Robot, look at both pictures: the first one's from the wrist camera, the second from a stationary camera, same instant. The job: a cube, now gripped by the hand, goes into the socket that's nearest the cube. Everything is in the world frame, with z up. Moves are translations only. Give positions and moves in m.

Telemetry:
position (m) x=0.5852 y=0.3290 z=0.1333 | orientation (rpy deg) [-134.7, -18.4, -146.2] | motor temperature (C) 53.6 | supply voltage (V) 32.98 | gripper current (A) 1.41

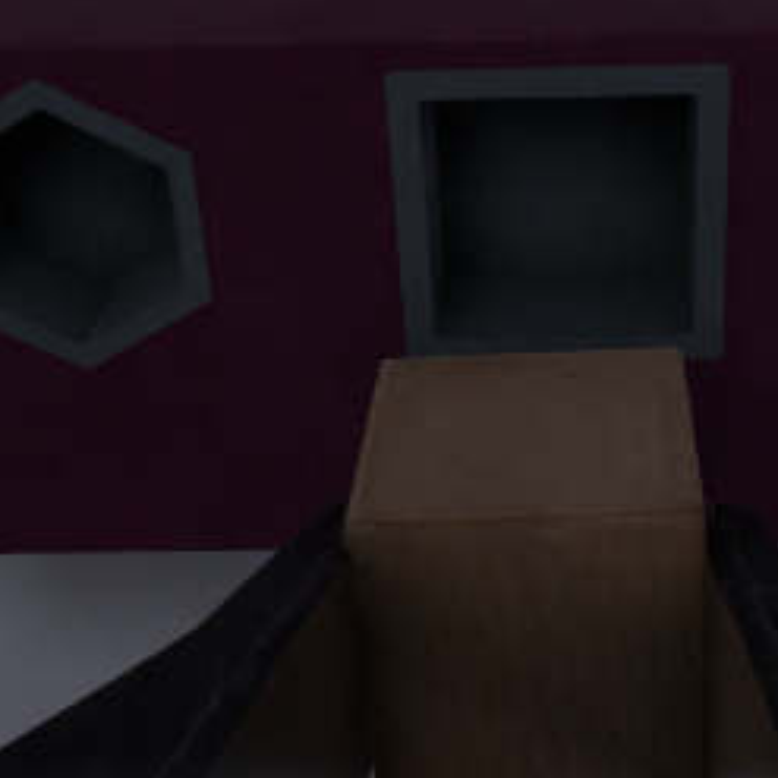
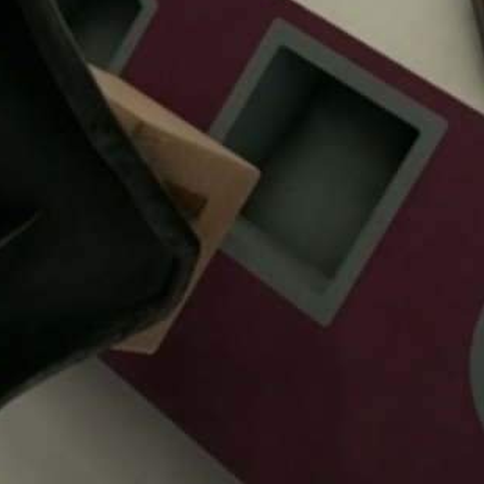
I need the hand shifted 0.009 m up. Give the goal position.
x=0.5852 y=0.3290 z=0.1423
